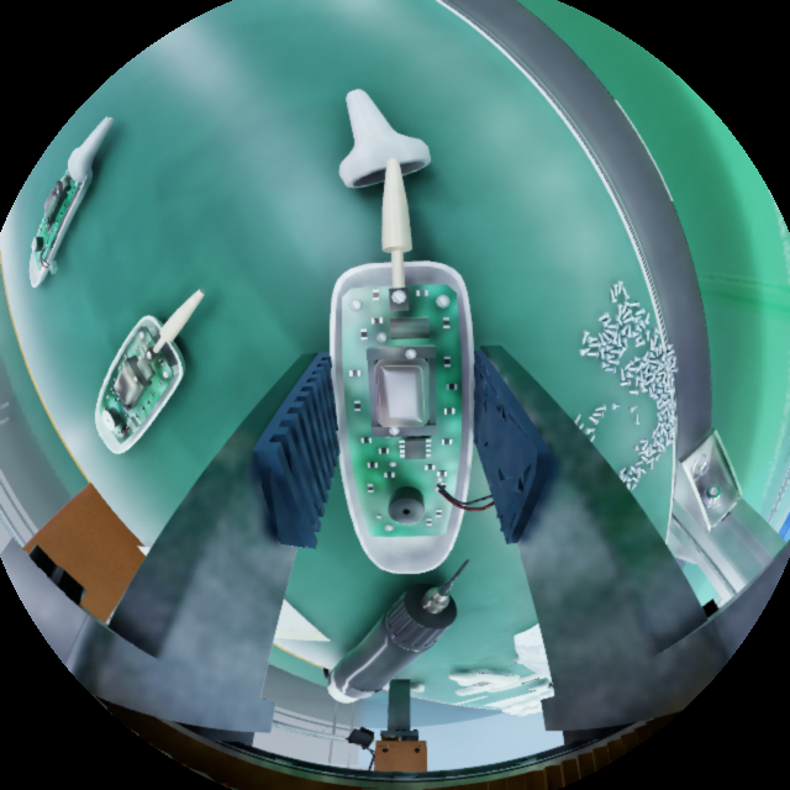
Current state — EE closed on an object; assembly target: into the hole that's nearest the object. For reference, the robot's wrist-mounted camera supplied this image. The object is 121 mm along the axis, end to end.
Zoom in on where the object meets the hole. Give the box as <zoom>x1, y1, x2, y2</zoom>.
<zoom>330, 70, 520, 260</zoom>
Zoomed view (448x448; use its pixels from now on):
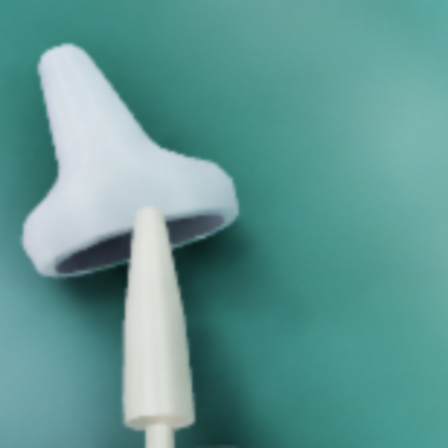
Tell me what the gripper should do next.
Swing the object's back end 15.1 deg to the right and 9.0 deg further from the camera, pivoting on its leading end. Move the object 2.1 mm to the left and 13.6 mm further from the camera. Then slide it straight in.
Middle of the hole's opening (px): (140, 242)
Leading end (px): (149, 213)
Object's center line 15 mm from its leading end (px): (155, 335)
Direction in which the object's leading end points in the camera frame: [-0.04, -0.97, -0.23]
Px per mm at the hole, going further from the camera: 2.8
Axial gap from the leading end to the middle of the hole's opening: 2.5 mm
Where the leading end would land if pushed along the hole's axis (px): (141, 195)
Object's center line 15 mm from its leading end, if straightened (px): (196, 333)
